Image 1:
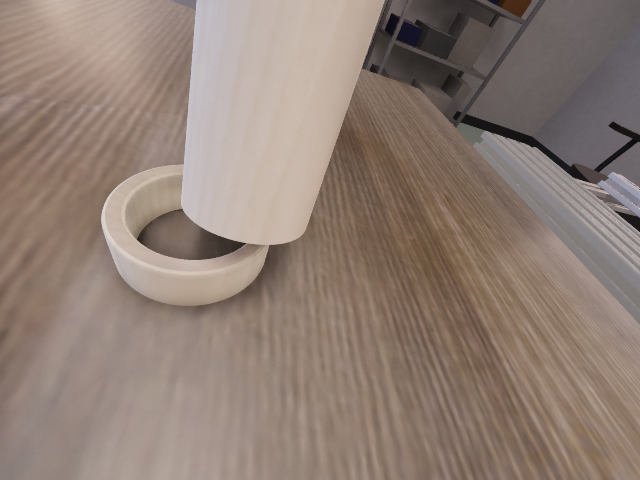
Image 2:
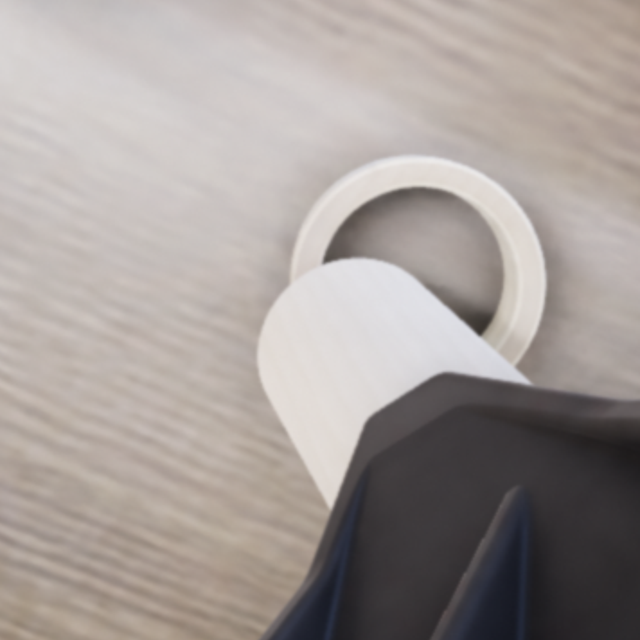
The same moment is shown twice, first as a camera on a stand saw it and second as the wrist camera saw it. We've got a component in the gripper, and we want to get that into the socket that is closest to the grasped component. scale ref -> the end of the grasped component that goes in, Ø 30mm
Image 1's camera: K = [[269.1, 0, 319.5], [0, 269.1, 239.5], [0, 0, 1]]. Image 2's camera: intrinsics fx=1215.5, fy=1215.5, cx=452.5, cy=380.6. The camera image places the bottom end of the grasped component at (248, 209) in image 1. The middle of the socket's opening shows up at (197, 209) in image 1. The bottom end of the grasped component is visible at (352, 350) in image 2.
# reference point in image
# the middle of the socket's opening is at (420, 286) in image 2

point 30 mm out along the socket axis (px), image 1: (196, 97)
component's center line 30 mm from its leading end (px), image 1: (278, 75)
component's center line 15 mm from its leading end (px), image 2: (378, 383)
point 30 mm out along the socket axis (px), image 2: (439, 313)
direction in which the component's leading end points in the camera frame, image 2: [-0.33, -0.35, 0.88]
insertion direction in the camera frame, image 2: [-0.12, -0.20, 0.97]
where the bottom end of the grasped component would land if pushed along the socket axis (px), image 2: (350, 341)
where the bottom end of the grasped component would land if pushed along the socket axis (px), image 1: (244, 233)

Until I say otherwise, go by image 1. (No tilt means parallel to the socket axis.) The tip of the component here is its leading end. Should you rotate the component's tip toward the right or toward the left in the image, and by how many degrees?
Toward the right, 4.1°

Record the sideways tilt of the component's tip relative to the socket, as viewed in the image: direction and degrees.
Left, 4.1°

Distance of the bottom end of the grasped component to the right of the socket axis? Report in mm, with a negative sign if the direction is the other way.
12.4

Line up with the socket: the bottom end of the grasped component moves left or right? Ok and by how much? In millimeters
left, 12.4 mm

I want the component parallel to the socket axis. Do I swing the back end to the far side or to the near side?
near side

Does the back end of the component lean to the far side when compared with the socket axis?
yes

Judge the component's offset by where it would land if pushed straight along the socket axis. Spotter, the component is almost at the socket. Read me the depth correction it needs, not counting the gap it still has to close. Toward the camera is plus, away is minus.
-7.4 mm

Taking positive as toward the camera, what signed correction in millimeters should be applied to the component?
-7.4 mm

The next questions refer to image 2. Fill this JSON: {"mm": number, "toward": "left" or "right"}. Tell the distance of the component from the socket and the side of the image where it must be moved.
{"mm": 11.5, "toward": "right"}

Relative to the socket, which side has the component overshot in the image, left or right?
Left
